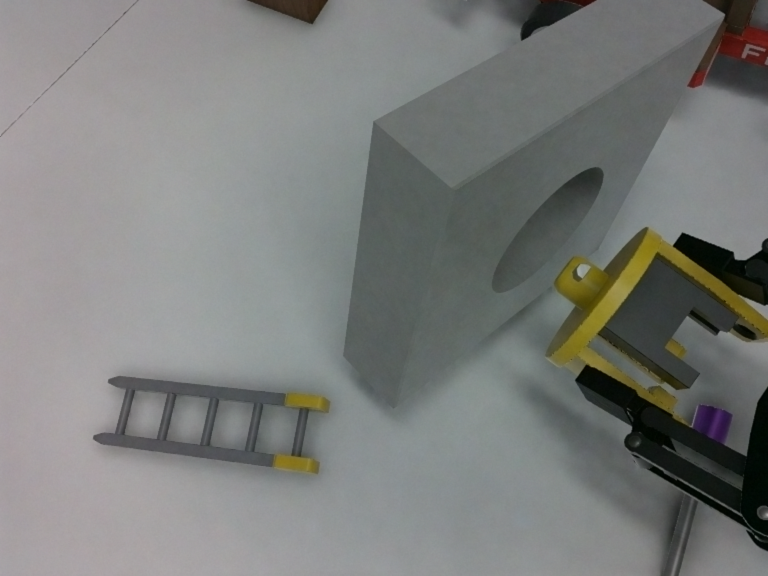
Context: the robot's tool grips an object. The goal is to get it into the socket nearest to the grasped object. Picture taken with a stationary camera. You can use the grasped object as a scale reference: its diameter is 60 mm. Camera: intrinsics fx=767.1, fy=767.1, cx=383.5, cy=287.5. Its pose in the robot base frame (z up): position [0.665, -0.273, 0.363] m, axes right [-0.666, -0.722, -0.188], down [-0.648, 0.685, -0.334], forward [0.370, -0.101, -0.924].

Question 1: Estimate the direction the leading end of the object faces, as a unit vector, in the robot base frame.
[0.96, 0.15, 0.24]
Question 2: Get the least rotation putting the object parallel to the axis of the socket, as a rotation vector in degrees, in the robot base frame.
[0, 14, -9]
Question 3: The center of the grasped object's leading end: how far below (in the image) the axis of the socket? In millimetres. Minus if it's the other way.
+6.9
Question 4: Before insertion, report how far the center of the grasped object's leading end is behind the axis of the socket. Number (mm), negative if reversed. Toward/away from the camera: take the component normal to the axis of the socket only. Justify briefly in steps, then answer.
Leading end at (563, 269), socket at (548, 232)
Gap along the axis ≈ 16.8 mm
Pushed straight in, it lands at (529, 241)
Its miss has a component of 8.2 px toward the viewer
Scale that way ≈ 0.72 px/mm
Offset = 8.2 / 0.72 = 11.4 mm
So: -11.4
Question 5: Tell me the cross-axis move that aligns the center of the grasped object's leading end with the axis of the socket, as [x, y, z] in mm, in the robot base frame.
[0.0, -10.0, -8.8]
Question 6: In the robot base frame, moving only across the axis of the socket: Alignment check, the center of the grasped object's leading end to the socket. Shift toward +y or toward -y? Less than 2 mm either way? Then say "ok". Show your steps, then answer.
Move toward the bottom of the picture ≈ -6.9 mm, along [0.00, 0.95, -0.30]
Move away from the viewer ≈ 11.4 mm, along [0.00, -0.30, -0.95]
y: -6.9 × 0.95 + 11.4 × -0.3 = -10.0 mm
So: -y
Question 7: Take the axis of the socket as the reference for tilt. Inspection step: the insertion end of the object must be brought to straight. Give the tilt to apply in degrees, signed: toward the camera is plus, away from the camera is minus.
-16°
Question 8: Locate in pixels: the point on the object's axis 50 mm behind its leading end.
(677, 352)
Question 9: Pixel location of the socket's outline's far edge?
(562, 245)
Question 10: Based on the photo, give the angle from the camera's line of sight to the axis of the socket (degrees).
74°
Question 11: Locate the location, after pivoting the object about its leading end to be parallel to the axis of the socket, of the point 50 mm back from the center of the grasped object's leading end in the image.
(672, 362)
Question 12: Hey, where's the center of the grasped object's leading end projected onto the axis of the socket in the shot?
(581, 260)
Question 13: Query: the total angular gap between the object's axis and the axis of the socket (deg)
17°
